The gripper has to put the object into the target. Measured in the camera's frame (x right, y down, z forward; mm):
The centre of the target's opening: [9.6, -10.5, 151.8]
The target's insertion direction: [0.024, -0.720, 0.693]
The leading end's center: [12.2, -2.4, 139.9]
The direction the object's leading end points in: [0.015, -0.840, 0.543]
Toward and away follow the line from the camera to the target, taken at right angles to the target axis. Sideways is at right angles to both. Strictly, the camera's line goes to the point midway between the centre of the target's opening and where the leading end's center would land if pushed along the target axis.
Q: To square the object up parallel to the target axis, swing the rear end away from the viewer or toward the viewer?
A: toward

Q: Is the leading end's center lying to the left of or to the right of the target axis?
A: right

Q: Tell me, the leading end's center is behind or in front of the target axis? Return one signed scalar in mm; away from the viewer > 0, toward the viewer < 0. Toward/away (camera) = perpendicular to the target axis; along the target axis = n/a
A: -3
